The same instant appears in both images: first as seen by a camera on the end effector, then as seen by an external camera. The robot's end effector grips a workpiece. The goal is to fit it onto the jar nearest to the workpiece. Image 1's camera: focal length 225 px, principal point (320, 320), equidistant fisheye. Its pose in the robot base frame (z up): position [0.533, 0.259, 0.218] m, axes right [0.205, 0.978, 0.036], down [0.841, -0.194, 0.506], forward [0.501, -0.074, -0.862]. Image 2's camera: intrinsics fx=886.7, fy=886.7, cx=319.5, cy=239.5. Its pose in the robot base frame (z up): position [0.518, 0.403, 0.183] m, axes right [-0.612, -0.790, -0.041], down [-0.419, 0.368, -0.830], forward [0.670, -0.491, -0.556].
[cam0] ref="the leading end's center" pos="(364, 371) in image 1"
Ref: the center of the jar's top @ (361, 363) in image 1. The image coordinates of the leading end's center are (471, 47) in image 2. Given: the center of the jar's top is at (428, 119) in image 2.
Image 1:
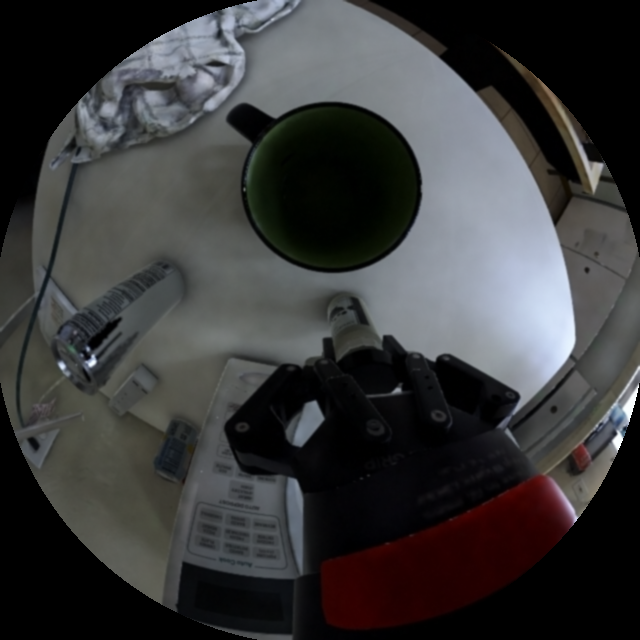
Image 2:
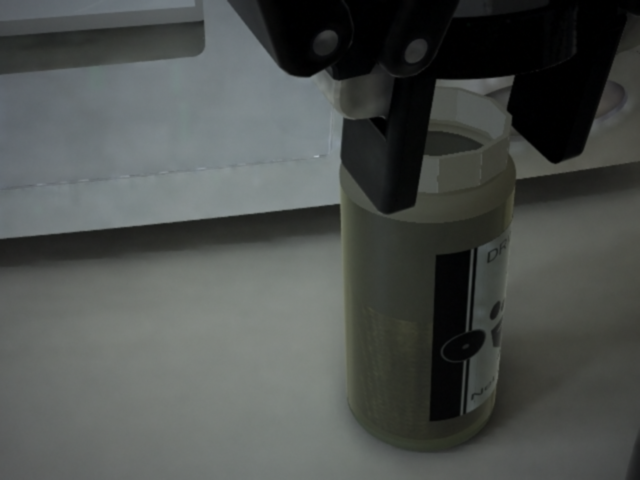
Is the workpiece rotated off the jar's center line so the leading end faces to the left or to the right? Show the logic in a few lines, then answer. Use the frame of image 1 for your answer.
Leading end at (364, 371)
10 mm back along its center line: (367, 383)
If it were straight, that would be at (367, 382)
The difference has a component of 0.7 px to the left
At about 1.56 px/mm, that's 0.7 / 1.56 = 0.4 mm
Its tail end leans asin(0.4 / 10) = 2° that way, so its leading end points to the right
=> right
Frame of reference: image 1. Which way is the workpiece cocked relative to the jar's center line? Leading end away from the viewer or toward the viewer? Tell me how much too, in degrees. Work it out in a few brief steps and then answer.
If it were straight, the workpiece would be seen about 46° from end-on
It's seen about 52° from end-on
Its tail end leans 52 - 46 = 6° away from the viewer, so its leading end points toward the viewer
=> toward, 6 degrees
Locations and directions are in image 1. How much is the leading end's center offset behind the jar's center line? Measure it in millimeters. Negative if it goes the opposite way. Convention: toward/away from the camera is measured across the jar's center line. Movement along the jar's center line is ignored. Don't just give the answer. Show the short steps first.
Image 1: leading end at (364, 371), jar at (361, 363)
Image 2: leading end at (471, 47), jar at (428, 119)
Let g be the gap along the axis, d the offset away from image 1's camera, and s the offset to the right in image 1
s ≈ 0.3 mm
In image 1 it looks 5.8 mm out along the axis: 0.69 g + 0.73 d = 5.8
In image 2 it looks 8.6 mm across the axis (right is positive): -0.77 d - 0.64 s = 8.6
Solving: g = 20.5 mm, d = -11.4 mm
=> -11.4
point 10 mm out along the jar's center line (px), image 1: (364, 372)
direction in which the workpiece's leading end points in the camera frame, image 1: [-0.03, -0.61, 0.79]
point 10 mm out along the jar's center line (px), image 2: (429, 79)
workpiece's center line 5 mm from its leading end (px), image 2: (471, 24)
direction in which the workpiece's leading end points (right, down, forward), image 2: [0.09, 0.88, 0.46]
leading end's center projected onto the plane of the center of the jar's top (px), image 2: (466, 134)
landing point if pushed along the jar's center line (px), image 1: (359, 352)
